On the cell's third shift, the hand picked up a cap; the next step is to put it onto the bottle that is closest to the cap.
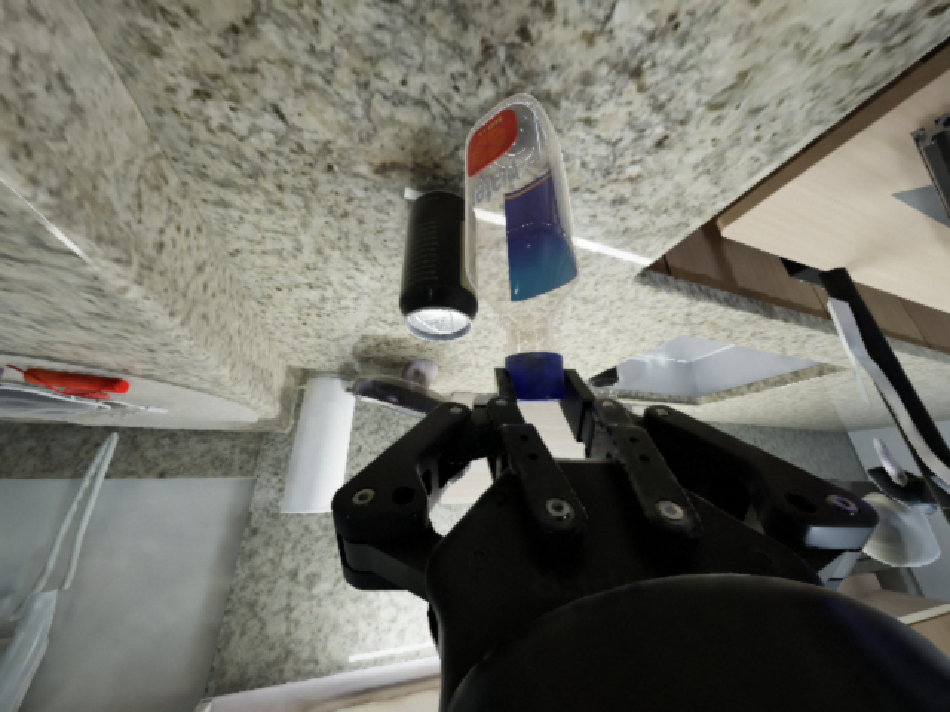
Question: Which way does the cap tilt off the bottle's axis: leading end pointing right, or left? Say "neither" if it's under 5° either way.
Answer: neither
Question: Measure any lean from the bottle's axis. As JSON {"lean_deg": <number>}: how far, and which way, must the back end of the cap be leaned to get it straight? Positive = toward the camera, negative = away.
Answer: {"lean_deg": 10}
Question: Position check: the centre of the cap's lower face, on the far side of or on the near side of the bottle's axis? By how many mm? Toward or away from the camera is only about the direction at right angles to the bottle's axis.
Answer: Near side, 1 mm
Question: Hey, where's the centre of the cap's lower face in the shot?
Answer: (532, 357)
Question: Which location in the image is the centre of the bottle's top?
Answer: (531, 351)
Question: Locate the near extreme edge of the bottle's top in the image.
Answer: (530, 341)
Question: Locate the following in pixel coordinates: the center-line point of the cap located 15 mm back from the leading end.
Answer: (534, 385)
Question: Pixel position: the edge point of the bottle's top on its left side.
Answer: (507, 353)
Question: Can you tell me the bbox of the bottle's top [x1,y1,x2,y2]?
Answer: [507, 340, 555, 359]
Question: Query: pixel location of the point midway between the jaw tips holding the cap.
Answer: (531, 384)
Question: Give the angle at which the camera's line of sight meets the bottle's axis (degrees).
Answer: 67°
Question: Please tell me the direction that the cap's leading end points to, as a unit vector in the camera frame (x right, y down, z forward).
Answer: [-0.01, -0.98, 0.22]
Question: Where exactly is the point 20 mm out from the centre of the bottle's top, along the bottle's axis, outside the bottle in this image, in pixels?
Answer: (534, 386)
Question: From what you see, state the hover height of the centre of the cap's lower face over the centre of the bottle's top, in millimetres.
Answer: 4 mm
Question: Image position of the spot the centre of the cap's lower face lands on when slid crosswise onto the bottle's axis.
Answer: (531, 358)
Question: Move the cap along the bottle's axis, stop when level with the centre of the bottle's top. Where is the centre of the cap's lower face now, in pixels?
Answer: (532, 350)
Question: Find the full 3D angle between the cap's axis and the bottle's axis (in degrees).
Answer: 10°
